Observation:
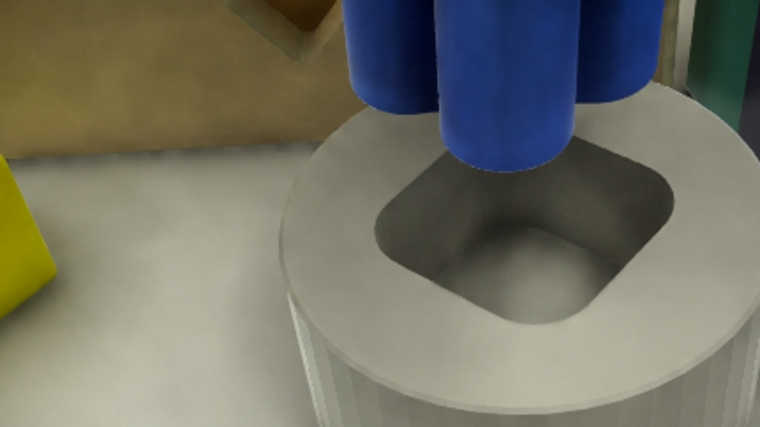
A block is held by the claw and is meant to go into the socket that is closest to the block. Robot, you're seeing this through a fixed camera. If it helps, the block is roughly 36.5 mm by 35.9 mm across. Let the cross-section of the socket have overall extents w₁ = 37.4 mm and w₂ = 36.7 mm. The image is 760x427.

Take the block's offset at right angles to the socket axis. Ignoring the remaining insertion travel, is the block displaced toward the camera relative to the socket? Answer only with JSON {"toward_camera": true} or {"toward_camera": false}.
{"toward_camera": false}
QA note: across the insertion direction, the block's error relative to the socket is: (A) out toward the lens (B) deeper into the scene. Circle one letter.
B
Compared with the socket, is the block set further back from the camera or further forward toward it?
Further back
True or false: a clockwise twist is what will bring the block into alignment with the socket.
False
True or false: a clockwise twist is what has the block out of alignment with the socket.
True
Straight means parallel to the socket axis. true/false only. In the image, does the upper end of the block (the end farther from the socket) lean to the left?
false
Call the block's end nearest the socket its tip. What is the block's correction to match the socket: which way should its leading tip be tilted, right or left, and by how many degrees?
Right, 2 degrees
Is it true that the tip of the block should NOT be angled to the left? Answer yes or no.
yes
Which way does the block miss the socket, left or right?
left
